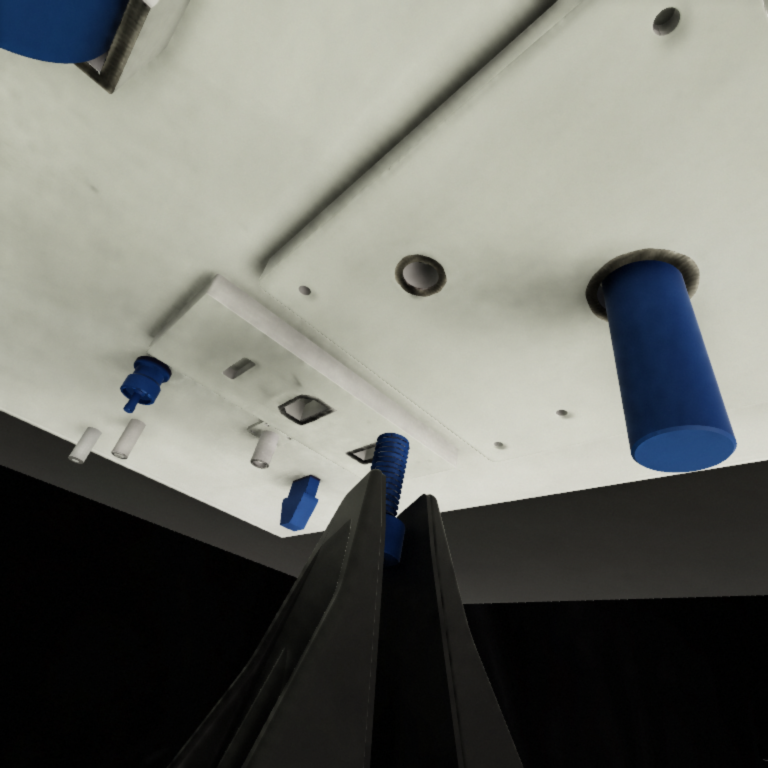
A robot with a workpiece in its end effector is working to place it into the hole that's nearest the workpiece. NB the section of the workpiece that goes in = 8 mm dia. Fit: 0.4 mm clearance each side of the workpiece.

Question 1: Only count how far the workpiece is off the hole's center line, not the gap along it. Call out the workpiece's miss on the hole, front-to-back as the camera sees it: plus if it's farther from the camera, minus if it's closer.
+22.3 mm
